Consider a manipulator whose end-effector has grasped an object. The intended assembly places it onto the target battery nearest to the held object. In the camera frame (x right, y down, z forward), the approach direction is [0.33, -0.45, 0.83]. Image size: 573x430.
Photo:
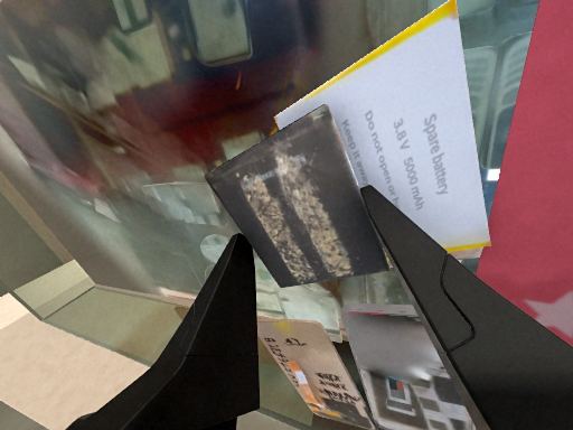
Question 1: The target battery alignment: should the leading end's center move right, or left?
Right
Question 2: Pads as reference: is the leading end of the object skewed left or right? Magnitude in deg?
Unclear from this view: probably between 12 deg left and 19 deg right. I'd look again from closer, or from another side.
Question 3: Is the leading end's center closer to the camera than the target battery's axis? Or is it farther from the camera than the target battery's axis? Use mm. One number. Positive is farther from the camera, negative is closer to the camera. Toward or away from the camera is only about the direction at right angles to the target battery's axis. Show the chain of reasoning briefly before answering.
Leading end at (298, 218), target battery at (379, 179)
Gap along the axis ≈ 6.5 mm
Pushed straight on, it lands at (301, 212)
Its miss has a component of 50.0 px farther from the camera
Scale that way ≈ 2.06 px/mm
Offset = 50.0 / 2.06 = 24.3 mm
So: +24.3
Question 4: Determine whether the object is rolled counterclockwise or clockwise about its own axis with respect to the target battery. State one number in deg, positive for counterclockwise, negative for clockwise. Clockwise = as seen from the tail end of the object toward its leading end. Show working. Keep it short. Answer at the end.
Across its leading end, its midline runs from (257, 143) to (329, 275)
Matched to the target battery, that would run from (257, 143) to (328, 275)
So it's rolled about 0°
So: 0
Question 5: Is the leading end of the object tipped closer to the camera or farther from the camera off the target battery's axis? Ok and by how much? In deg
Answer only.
Closer, 1 deg
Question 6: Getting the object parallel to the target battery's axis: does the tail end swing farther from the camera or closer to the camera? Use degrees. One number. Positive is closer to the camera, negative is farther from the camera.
+1
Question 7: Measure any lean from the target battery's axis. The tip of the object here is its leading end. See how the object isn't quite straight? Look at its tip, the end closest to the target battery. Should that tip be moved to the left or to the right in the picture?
Right
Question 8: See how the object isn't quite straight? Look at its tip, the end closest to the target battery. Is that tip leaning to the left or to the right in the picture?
Left
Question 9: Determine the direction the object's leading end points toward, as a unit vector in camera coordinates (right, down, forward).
[0.25, -0.48, 0.84]
